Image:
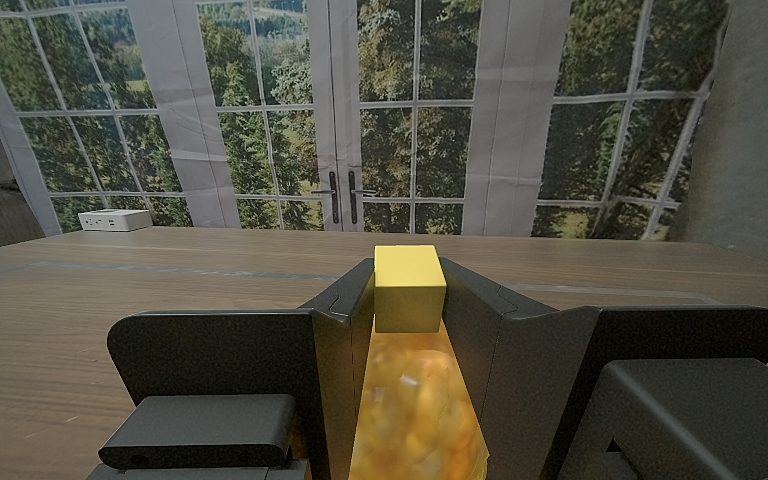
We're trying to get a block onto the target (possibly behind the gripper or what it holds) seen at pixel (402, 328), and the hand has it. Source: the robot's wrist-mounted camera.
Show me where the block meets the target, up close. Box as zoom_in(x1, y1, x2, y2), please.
zoom_in(340, 220, 490, 370)
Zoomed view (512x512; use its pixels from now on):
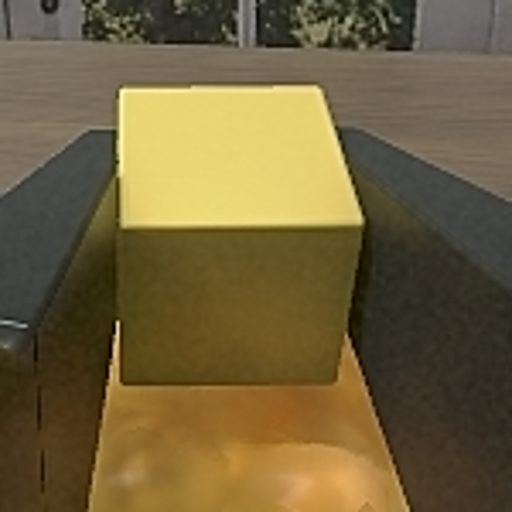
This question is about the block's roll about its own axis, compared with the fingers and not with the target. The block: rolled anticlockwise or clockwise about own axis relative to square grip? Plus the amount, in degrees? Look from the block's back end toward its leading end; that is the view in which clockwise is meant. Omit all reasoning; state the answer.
0°
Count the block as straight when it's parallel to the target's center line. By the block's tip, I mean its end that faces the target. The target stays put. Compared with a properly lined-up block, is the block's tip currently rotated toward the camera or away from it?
The tip is rotated 15° away from the camera.
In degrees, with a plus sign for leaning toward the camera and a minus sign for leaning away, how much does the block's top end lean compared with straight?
+15°
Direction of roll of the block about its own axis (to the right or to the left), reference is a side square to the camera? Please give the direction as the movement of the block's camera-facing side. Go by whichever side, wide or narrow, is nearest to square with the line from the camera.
Right
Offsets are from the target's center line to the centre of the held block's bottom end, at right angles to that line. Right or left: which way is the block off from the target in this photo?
It's off to the right.
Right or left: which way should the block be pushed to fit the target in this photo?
It should be pushed to the left.
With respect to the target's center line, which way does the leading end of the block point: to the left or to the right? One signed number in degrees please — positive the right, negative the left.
-2
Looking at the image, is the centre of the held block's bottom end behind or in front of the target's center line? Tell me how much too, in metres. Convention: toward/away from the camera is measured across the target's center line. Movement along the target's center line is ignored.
Behind, 0.0058 m
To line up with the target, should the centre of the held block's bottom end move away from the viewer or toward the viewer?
Toward
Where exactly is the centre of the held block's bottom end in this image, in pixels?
[219, 305]
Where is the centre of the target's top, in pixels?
[213, 371]
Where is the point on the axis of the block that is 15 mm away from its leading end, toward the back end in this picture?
[225, 213]
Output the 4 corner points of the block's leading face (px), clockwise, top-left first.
[121, 237], [303, 235], [337, 387], [119, 389]
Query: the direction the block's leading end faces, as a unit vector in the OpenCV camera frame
[0.00, 0.84, 0.54]
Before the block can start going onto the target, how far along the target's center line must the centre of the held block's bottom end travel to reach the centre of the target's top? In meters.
0.0055 m
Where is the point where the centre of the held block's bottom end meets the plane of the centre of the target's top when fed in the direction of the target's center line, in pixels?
[219, 344]
